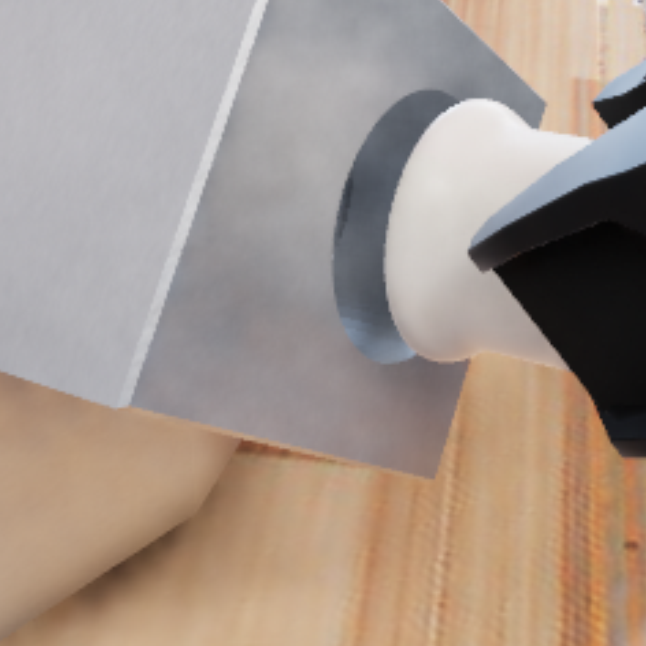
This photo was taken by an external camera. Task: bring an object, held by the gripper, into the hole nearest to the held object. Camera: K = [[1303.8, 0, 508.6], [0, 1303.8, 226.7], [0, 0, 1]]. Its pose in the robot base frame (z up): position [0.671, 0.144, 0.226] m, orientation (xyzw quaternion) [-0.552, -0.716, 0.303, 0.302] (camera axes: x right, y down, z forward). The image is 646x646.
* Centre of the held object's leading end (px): (454, 228)
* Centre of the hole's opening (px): (415, 227)
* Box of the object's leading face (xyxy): [379, 98, 517, 357]
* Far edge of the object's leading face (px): (511, 241)
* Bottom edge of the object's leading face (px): (427, 357)
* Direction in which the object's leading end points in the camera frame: [-0.87, -0.18, 0.45]
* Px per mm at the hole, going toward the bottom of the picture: 8.9
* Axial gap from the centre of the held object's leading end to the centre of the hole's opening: 2.0 mm
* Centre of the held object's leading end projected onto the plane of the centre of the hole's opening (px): (439, 225)

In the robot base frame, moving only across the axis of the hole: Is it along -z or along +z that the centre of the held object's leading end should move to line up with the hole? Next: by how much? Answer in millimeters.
+z, 2.5 mm

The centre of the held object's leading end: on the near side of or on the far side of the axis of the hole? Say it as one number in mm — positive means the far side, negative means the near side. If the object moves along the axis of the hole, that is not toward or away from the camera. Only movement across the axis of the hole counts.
5.1

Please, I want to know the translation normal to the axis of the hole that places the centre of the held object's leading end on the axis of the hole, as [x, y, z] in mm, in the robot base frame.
[4.1, -1.9, 2.5]

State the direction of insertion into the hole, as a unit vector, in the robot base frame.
[-0.27, -0.93, -0.24]

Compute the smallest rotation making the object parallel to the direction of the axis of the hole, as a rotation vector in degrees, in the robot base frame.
[0, 0, 0]

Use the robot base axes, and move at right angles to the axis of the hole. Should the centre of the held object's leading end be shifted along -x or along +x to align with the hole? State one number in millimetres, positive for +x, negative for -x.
4.1

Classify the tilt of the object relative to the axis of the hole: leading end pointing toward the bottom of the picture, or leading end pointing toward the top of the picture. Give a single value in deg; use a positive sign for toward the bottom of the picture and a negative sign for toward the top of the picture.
0

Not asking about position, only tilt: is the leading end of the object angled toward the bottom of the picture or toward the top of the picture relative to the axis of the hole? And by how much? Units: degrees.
0°
